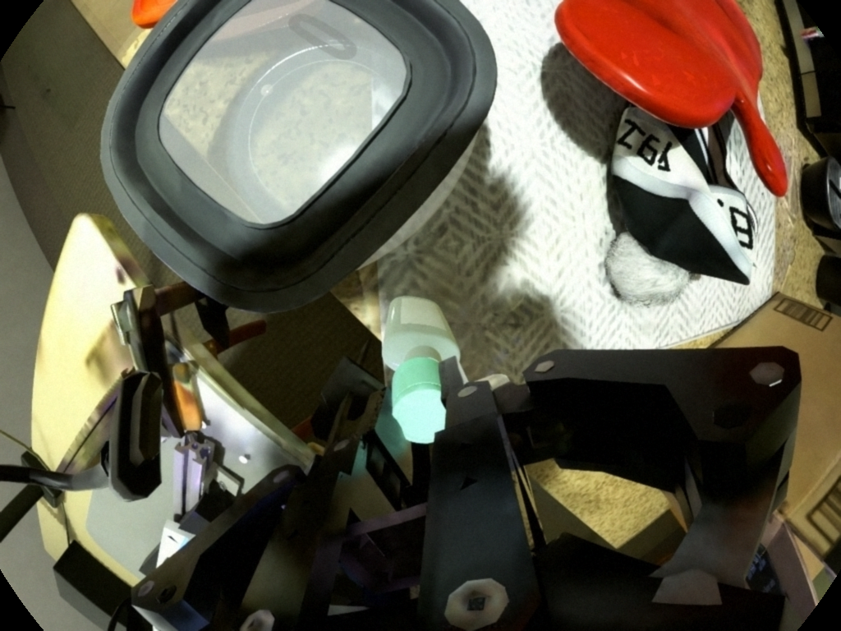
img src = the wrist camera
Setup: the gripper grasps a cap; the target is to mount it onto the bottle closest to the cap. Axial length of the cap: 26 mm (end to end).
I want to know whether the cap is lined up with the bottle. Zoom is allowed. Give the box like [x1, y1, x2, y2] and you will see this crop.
[370, 330, 490, 450]
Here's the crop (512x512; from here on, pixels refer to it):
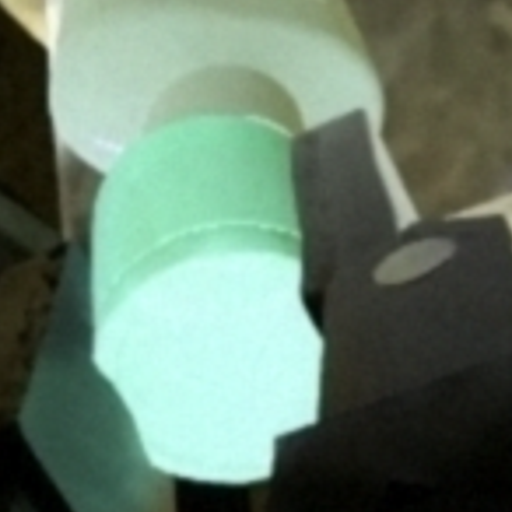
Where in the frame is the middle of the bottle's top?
[232, 193]
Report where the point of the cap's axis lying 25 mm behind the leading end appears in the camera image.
[235, 371]
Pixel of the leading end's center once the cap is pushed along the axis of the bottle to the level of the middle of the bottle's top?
[208, 178]
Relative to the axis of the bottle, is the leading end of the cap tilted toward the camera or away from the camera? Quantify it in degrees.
toward, 1 deg
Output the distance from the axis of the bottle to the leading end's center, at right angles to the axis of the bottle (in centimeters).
0.30 cm
